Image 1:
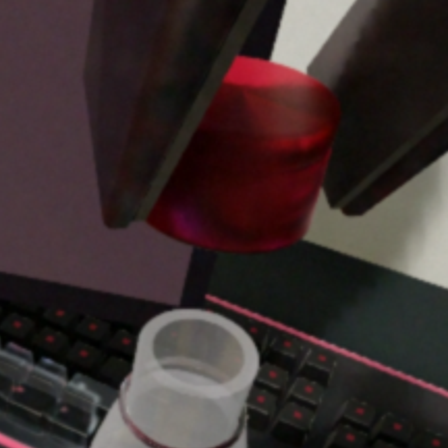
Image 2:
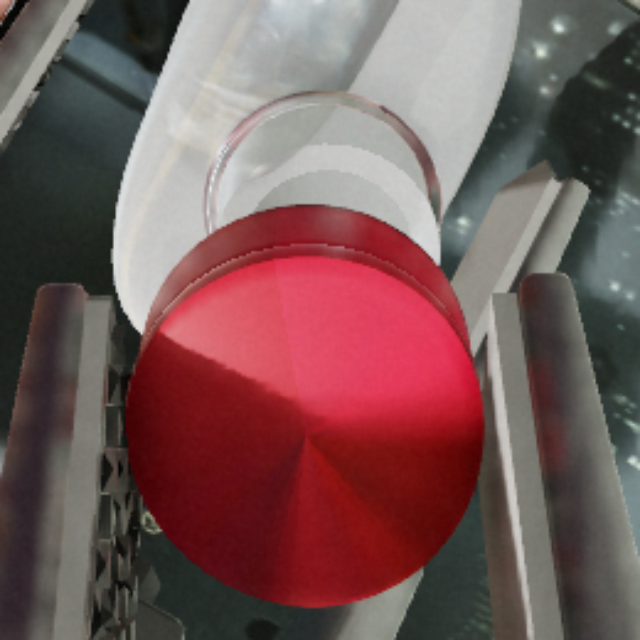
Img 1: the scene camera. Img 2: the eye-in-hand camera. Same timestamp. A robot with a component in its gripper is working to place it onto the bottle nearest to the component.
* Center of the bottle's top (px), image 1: [198, 351]
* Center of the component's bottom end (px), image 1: [222, 201]
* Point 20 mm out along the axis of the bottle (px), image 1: [220, 274]
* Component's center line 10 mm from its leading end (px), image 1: [233, 143]
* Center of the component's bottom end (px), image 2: [307, 367]
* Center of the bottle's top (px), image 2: [327, 253]
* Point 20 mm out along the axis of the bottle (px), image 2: [334, 317]
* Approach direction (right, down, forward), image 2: [0.01, -0.21, 0.98]
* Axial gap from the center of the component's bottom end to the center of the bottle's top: 34.8 mm
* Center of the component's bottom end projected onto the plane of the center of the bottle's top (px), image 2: [300, 246]
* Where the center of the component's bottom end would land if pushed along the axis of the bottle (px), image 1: [183, 349]
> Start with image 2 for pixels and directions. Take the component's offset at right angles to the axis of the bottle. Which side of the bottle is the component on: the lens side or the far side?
the lens side
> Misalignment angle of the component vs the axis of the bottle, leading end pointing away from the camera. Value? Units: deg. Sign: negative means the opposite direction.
5
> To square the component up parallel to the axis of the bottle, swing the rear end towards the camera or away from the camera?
Away
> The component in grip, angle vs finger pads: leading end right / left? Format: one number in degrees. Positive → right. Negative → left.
1
